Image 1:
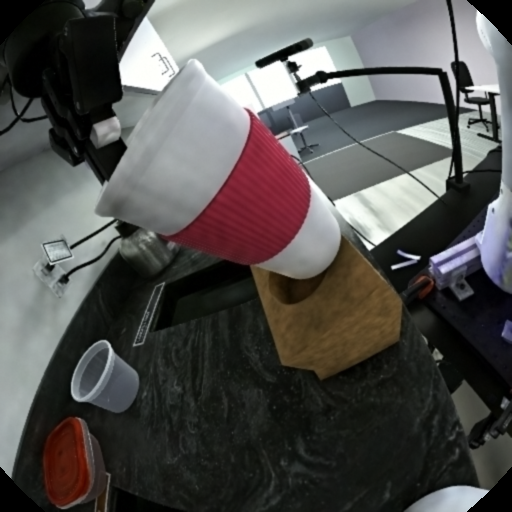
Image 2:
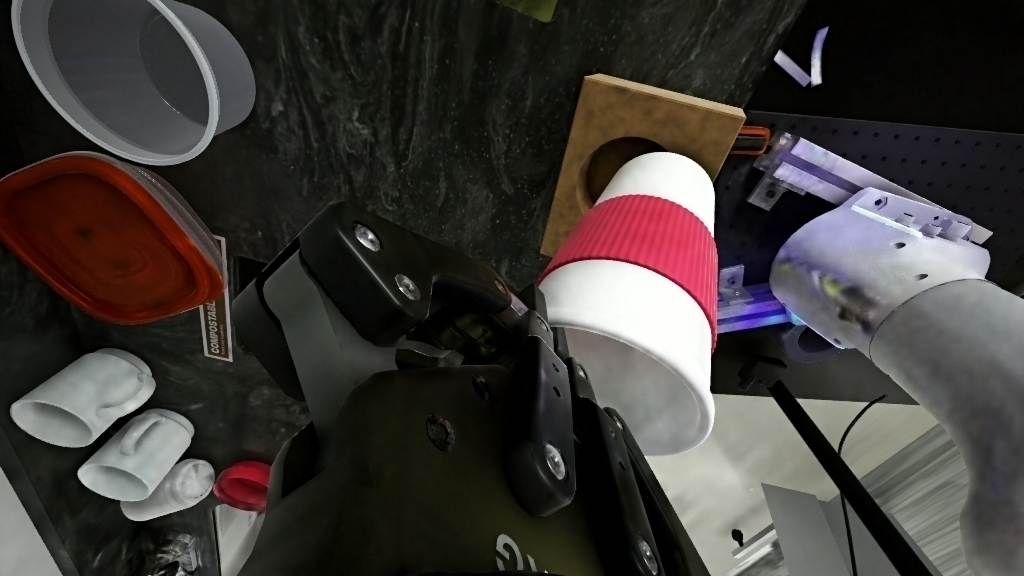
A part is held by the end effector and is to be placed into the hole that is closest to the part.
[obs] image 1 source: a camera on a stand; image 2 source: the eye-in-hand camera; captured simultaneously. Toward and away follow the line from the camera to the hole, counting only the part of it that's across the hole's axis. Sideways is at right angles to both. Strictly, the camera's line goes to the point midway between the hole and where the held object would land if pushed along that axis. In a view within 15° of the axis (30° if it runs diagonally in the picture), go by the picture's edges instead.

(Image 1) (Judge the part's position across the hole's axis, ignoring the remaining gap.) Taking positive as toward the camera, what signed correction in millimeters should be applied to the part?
-1.4 mm

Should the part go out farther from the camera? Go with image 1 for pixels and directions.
Yes

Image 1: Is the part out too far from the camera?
No

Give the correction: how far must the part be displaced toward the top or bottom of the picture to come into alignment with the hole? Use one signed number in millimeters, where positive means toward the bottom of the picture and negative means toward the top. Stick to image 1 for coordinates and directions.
+22.7 mm

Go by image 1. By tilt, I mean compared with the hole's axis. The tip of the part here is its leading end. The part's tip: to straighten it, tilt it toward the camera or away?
Toward, by 13°.

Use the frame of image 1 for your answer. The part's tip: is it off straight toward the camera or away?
Away, by 13°.

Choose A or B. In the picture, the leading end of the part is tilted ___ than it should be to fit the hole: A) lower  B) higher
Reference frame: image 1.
B

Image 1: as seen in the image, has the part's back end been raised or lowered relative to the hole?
it's been lowered.

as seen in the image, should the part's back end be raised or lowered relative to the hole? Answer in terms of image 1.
it should be raised.
